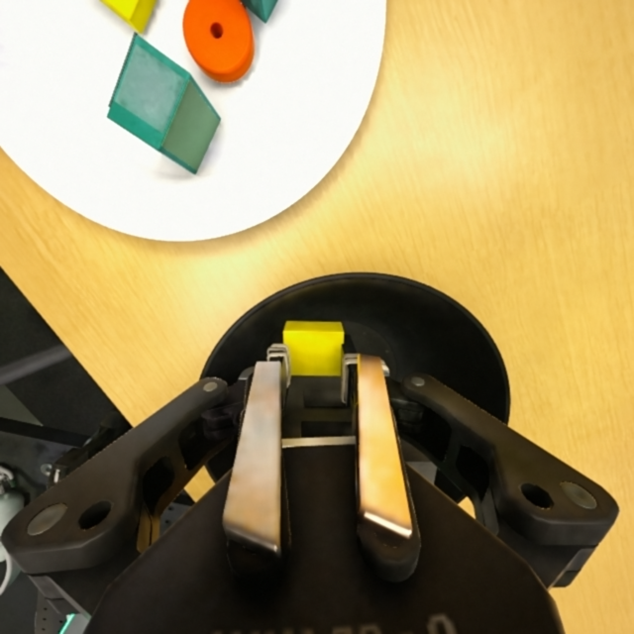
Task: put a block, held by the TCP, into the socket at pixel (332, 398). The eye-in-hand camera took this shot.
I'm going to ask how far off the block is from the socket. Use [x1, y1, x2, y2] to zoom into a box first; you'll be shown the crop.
[190, 320, 380, 510]
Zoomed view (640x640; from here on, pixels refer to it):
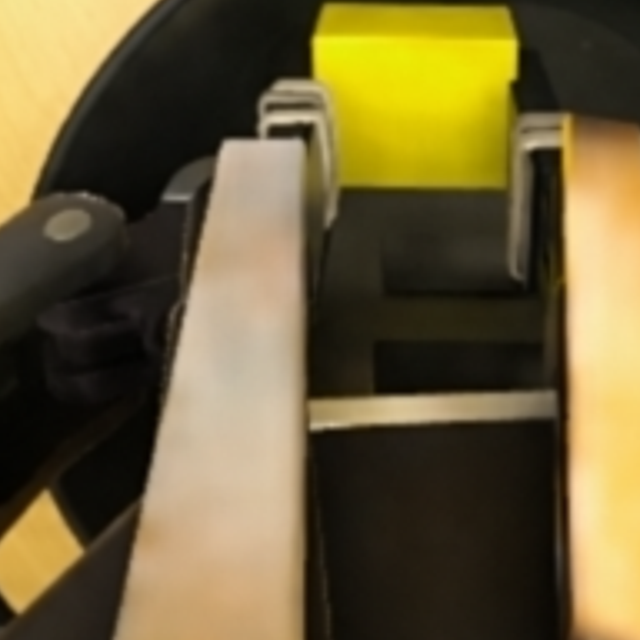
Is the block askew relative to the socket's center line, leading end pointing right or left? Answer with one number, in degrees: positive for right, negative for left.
-0.1
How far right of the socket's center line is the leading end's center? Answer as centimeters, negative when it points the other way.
-1.24
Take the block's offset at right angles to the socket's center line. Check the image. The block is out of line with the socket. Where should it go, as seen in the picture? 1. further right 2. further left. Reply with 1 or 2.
1
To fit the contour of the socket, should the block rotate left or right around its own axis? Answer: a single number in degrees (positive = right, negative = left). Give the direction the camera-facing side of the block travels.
0.4
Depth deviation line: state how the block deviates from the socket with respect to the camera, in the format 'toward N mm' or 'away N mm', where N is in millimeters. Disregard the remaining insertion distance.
toward 4.1 mm
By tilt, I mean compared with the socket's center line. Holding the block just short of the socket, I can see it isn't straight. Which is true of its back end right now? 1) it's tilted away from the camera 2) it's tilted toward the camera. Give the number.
2
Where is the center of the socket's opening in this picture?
[479, 264]
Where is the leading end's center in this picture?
[415, 164]
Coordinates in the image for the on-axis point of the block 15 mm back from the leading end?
[416, 89]
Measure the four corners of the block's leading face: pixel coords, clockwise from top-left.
[328, 139], [502, 143], [510, 190], [318, 187]
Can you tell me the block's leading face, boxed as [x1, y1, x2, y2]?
[318, 139, 510, 190]
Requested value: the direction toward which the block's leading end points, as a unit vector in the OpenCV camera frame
[-0.02, 0.94, 0.35]
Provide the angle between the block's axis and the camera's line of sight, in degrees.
57.4
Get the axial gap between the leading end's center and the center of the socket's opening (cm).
2.26
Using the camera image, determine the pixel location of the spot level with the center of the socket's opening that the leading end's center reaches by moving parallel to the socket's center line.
[412, 274]
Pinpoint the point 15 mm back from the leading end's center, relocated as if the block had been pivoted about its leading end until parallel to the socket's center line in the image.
[416, 85]
